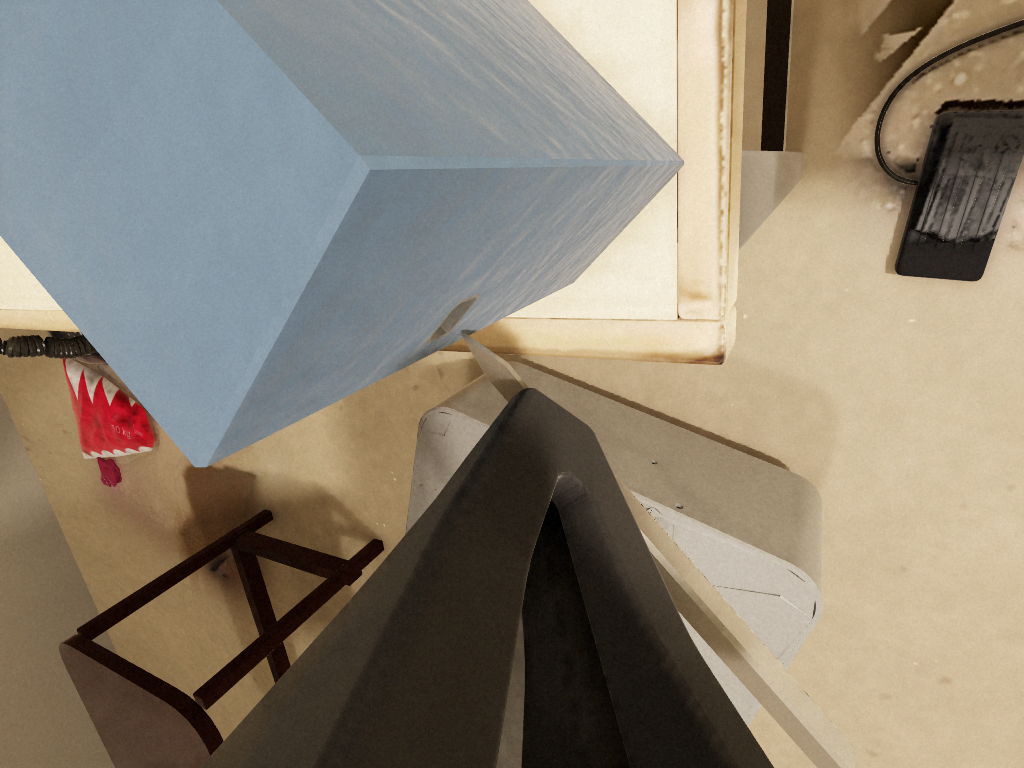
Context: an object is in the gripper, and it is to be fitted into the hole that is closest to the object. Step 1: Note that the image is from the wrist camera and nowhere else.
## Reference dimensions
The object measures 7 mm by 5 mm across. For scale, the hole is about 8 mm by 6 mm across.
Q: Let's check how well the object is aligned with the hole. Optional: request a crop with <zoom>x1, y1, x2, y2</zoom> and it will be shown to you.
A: <zoom>380, 250, 530, 400</zoom>
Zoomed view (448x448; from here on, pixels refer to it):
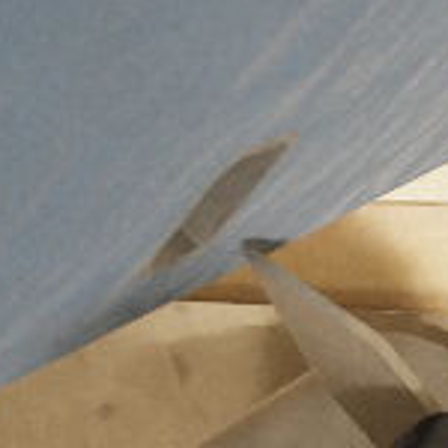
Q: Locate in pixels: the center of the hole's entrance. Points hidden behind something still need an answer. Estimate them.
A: (218, 205)
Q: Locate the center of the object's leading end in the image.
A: (248, 250)
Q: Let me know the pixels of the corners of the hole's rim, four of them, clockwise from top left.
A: (229, 163), (296, 136), (209, 243), (140, 275)
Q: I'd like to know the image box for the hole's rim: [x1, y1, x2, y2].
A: [140, 136, 296, 275]
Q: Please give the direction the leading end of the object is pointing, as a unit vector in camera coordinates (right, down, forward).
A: [-0.66, -0.75, -0.10]
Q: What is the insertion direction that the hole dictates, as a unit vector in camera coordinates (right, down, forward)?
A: [-0.67, -0.74, 0.07]
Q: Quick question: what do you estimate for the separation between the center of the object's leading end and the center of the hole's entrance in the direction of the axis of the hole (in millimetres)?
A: 1.0 mm
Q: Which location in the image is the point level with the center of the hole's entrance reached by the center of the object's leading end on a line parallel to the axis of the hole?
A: (235, 236)
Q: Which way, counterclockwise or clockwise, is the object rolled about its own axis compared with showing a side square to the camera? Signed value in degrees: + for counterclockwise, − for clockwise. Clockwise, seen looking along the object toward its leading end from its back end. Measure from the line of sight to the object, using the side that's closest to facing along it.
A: -36
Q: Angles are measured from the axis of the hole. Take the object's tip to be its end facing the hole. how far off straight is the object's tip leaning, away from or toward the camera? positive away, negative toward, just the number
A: -10°
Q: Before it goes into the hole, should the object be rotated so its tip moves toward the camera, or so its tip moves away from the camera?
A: It should be rotated so its tip moves away from the camera.
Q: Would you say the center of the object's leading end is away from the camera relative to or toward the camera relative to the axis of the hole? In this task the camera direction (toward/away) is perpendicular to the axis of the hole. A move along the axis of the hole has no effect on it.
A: away
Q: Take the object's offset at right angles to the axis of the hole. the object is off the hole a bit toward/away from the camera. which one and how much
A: away, 7.9 mm
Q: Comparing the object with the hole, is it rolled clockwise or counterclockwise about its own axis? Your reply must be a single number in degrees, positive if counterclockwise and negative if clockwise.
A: 20
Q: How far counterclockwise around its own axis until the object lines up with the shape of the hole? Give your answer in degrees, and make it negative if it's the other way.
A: -20
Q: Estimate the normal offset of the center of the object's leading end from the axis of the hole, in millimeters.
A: 7.9 mm
